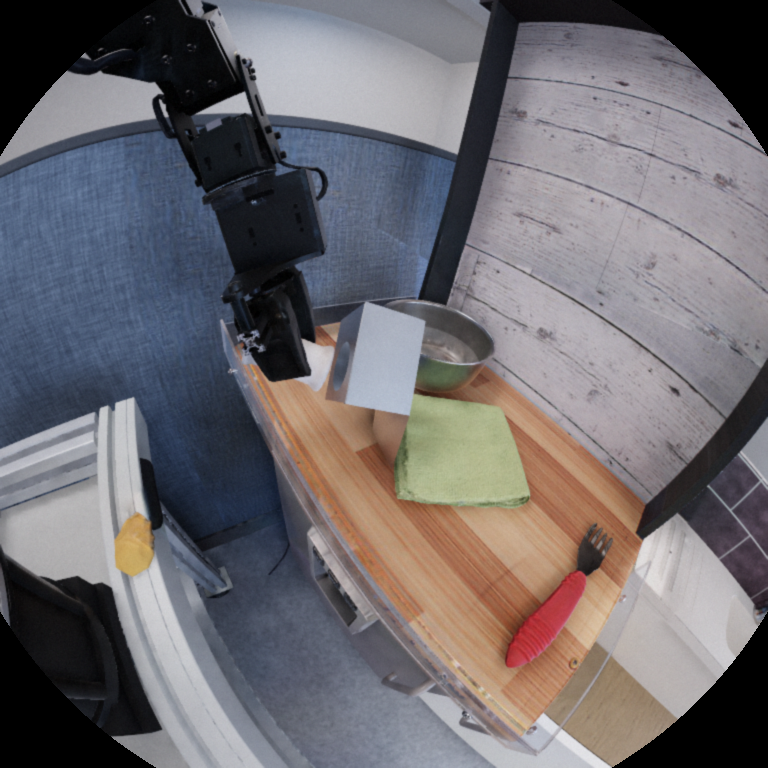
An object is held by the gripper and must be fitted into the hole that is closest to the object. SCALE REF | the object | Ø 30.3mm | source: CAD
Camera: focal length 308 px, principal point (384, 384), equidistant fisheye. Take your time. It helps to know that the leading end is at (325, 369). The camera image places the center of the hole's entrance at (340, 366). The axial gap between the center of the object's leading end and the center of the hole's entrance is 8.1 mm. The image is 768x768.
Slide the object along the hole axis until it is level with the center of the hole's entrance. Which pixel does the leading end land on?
(337, 372)
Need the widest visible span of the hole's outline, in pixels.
50
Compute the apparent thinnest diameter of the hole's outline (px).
12
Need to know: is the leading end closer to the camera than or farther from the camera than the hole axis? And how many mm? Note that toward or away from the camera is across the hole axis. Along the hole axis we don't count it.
Unclear from this view: probably between 2.0 mm closer and 9.0 mm farther. A closer look or another angle would help.
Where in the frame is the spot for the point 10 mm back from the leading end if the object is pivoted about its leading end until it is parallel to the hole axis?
(310, 366)
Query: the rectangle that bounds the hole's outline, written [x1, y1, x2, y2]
[333, 341, 349, 390]
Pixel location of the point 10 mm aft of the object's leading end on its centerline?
(310, 363)
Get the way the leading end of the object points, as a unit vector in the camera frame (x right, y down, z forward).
[0.87, 0.34, 0.37]
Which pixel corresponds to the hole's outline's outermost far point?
(335, 365)
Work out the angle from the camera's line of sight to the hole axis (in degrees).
76
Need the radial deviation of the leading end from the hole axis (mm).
6.8
